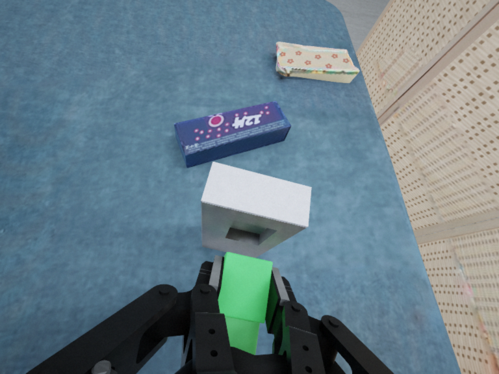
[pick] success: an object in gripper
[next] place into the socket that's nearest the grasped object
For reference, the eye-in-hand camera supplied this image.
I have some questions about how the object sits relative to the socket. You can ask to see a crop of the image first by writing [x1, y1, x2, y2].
[140, 184, 330, 374]
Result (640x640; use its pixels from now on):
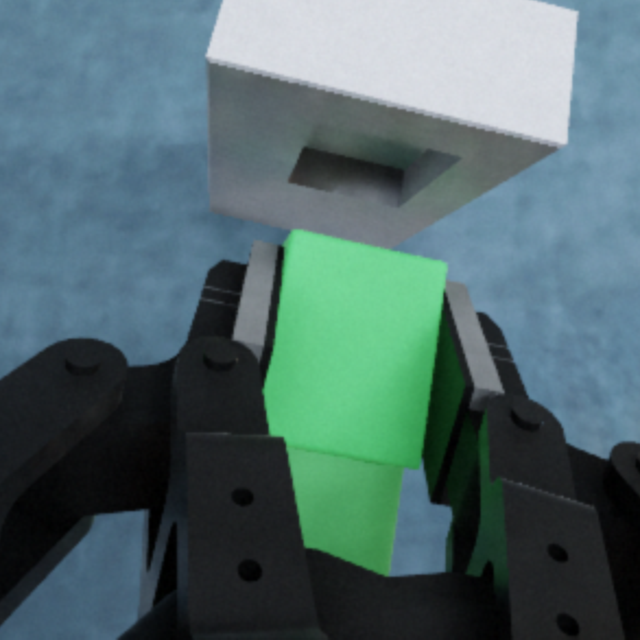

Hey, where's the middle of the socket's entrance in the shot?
(362, 171)

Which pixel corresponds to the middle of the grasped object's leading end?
(345, 262)

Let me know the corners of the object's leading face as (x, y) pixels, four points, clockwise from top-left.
(291, 225), (449, 261), (383, 288), (268, 263)

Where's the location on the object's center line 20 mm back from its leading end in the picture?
(327, 356)

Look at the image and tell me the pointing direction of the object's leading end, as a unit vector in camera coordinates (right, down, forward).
[0.18, -0.88, 0.43]

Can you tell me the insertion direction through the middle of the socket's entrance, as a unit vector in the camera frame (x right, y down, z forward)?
[0.19, -0.89, 0.43]

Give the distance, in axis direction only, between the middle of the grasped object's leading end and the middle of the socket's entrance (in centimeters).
2.23 cm

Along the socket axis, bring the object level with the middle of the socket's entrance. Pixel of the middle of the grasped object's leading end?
(363, 167)

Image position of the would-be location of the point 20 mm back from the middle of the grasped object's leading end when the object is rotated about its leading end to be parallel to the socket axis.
(326, 356)

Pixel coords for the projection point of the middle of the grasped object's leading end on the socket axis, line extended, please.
(344, 264)

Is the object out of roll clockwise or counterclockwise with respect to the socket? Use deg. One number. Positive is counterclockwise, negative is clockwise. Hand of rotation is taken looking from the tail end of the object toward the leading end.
-0.1

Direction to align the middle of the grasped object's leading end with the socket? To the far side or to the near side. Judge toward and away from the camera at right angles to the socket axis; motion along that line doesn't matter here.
Far side

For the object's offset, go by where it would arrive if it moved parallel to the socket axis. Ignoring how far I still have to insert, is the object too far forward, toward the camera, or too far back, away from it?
It's too far forward.

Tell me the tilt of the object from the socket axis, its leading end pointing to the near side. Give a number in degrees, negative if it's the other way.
-0.4
